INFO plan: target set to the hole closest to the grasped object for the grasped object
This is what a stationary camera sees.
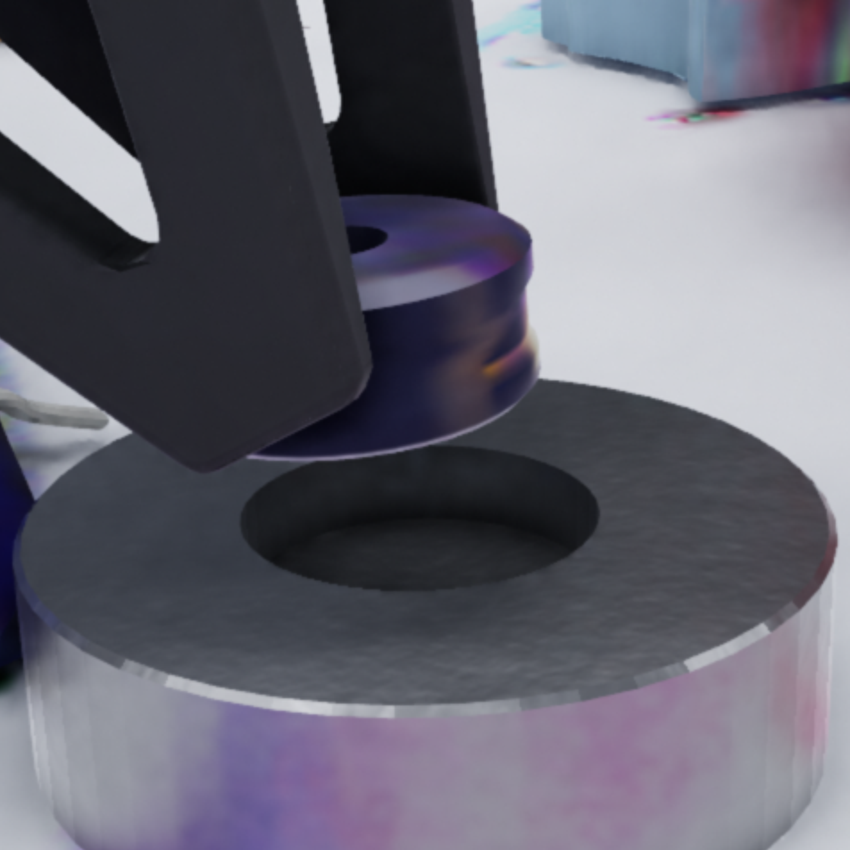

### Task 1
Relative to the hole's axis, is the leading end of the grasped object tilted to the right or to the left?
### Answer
right

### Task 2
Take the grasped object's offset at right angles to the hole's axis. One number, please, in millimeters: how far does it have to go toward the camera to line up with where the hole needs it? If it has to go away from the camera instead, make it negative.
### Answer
-11.9 mm

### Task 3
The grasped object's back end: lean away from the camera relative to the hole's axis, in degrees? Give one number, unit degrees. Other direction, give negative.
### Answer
1

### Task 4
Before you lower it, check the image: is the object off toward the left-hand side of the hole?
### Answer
Yes

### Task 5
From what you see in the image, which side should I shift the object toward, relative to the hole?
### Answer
The right
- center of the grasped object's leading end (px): (346, 394)
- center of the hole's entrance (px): (418, 512)
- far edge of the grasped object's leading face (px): (347, 335)
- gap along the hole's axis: 14.7 mm
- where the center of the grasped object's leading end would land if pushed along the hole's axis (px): (354, 580)
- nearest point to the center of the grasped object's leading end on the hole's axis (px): (413, 336)
